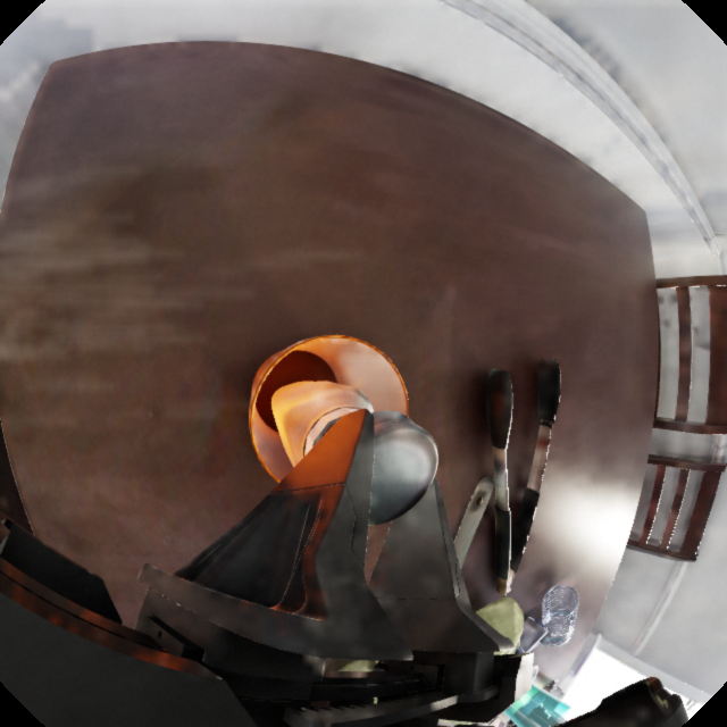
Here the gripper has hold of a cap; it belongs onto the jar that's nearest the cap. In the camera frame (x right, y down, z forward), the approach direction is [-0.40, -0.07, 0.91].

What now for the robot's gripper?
Tilt the cap's back end 3 deg to the left and 12 deg toward the top of the picture, pivoting on its leading end. Shift the cap 4 mm to the left. Then slide it straight on.

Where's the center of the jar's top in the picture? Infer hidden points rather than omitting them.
(353, 456)

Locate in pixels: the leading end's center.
(373, 462)

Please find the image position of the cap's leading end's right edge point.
(419, 452)

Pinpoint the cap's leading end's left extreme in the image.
(319, 472)

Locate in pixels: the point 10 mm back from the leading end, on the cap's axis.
(387, 476)

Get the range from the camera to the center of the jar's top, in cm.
13.3 cm

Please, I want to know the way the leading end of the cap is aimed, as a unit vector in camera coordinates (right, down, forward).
[-0.45, -0.26, 0.85]

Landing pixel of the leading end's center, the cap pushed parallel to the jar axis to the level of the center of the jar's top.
(362, 453)

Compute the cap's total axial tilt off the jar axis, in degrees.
12 deg
